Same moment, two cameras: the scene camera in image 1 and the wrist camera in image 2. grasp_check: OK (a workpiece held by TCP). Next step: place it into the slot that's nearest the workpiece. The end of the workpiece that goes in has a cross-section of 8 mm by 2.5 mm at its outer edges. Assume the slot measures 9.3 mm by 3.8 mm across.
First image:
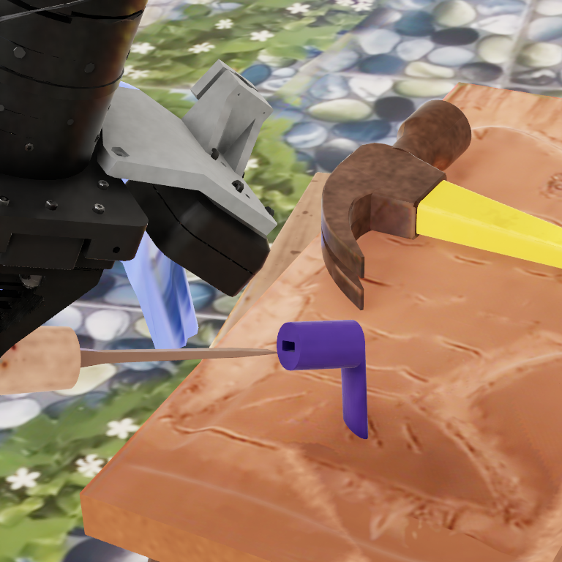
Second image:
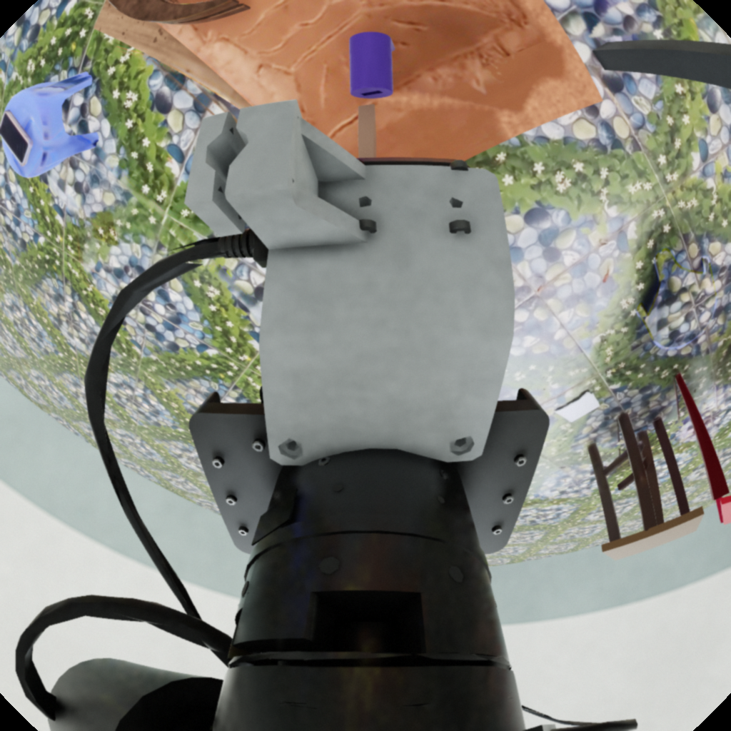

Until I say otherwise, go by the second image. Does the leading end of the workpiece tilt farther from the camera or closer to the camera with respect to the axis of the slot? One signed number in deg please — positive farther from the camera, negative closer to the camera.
1

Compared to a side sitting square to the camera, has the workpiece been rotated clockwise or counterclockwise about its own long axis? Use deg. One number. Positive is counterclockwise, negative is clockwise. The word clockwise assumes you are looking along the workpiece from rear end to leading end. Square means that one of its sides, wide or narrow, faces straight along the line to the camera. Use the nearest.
29

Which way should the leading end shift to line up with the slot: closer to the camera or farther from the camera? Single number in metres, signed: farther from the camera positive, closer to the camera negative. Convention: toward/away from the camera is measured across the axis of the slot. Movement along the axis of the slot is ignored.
-0.0038

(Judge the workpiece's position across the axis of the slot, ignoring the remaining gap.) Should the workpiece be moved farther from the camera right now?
No

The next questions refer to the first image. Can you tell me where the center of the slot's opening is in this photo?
(288, 346)

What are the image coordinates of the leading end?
(271, 351)

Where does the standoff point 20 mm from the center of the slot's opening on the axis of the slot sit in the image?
(240, 348)

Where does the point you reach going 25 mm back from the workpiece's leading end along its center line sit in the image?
(212, 353)

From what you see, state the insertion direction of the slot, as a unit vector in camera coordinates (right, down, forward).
[0.87, -0.02, 0.50]

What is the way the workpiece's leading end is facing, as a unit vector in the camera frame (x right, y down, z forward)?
[0.87, -0.01, 0.50]

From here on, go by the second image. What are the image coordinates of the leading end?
(366, 105)

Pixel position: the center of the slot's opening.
(371, 93)

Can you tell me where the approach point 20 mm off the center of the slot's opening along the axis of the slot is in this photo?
(372, 135)

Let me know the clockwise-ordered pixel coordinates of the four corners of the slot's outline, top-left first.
(360, 94), (378, 90), (383, 92), (364, 95)

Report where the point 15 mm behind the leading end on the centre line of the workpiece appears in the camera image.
(367, 136)

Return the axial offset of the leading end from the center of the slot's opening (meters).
0.0047

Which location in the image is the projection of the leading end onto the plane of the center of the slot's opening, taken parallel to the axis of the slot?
(366, 95)

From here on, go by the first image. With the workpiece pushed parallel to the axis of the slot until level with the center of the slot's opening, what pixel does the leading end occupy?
(282, 350)

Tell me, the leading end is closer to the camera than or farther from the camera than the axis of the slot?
Farther

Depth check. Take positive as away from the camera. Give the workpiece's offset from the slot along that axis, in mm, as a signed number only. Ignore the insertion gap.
+4.2

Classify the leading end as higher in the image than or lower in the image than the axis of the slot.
Lower

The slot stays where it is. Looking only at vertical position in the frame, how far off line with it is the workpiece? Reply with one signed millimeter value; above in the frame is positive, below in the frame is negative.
-1.6 mm

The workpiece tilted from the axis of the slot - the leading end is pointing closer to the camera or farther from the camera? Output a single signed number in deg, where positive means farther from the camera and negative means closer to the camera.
0
